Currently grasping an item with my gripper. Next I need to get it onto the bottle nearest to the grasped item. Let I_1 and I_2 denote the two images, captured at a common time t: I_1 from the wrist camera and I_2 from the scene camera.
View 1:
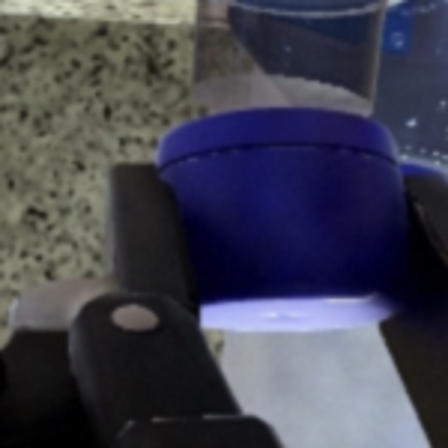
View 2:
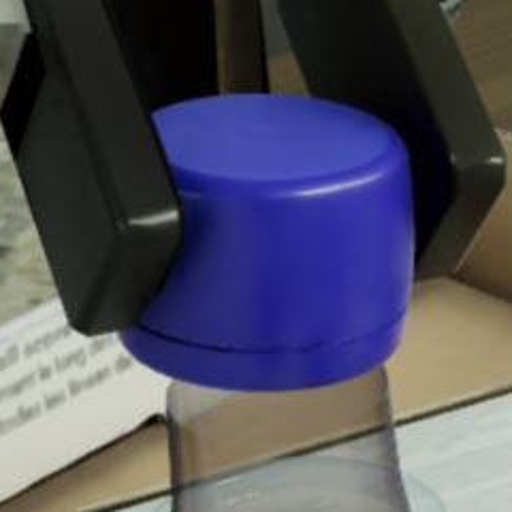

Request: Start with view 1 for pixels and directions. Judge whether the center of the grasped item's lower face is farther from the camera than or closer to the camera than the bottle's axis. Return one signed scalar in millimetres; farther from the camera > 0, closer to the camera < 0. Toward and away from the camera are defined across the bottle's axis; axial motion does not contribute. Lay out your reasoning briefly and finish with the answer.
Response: View 1: leading end at (273, 140), bottle at (280, 103)
View 2: leading end at (260, 336), bottle at (276, 386)
Let g be the gap along the axis, d the offset away from view 1's camera, and s the offset to the right in view 1
s ≈ -0.4 mm
In view 1 it looks 4.7 mm out along the axis: 0.96 g + 0.28 d = 4.7
In view 2 it looks 5.2 mm out along the axis: 0.87 g - 0.42 d + 0.25 s = 5.2
Solving: g = 5.3 mm, d = -1.5 mm
So: -1.5
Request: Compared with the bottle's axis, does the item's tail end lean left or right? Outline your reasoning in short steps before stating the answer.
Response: Leading end at (273, 140)
20 mm back along its center line: (281, 301)
If it were straight, that would be at (257, 300)
The difference has a component of 23.7 px right
At about 8.48 px/mm, that's 23.7 / 8.48 = 2.8 mm
Its tail end leans asin(2.8 / 20) = 8° that way, so its leading end points left
So: Right
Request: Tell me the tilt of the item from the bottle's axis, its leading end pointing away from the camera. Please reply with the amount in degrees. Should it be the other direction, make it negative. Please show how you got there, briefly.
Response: If it were straight, the item would be seen about 75° from end-on
It's seen about 74° from end-on
Its tail end leans 75 - 74 = 1° closer to the camera, so its leading end points farther from the camera
So: 1
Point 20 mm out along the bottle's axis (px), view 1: (264, 259)
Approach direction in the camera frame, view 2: [0.06, 0.89, 0.46]
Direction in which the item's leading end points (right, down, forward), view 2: [-0.04, 0.93, 0.37]
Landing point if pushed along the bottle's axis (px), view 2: (265, 382)
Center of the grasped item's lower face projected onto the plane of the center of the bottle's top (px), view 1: (277, 99)
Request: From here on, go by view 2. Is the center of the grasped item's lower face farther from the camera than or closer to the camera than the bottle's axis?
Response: Farther
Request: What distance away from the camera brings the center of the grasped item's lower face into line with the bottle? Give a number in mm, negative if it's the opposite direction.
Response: -1.1
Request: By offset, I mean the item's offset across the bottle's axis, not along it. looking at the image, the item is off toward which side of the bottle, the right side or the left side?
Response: the left side
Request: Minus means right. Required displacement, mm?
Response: -1.1 mm
